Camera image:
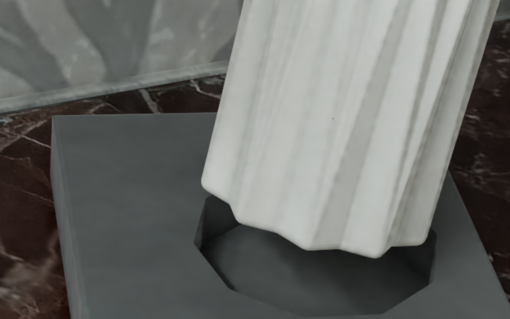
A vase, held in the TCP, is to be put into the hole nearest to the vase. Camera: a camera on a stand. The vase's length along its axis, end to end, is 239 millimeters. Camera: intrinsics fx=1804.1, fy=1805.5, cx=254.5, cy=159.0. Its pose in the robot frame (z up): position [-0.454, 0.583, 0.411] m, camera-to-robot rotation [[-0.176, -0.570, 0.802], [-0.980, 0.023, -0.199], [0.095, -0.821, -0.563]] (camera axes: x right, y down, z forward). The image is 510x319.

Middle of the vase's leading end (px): (313, 204)
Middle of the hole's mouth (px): (317, 238)
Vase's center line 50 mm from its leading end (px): (349, 73)
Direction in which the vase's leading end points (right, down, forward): [-0.23, 0.90, 0.38]
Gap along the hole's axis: 18 mm
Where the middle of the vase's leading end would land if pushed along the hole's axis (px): (308, 245)
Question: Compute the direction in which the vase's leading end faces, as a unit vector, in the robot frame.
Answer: [-0.17, 0.17, -0.97]
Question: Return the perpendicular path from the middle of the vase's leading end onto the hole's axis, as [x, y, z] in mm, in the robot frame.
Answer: [3.8, -4.1, 0.0]
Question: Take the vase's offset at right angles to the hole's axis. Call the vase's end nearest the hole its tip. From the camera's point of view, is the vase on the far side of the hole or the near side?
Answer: The near side
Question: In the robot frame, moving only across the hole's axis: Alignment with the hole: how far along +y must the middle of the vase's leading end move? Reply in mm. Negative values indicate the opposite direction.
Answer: -4
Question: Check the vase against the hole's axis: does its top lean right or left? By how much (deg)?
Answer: Right, 7°
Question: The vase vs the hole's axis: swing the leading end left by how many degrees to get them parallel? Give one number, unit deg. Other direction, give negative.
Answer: -7
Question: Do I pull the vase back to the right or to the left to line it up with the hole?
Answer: right
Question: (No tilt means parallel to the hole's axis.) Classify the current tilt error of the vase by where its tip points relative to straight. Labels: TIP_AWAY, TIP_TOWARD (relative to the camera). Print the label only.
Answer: TIP_TOWARD
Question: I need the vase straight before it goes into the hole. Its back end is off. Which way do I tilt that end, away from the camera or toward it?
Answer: Toward the camera.
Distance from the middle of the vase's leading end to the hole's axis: 6 mm
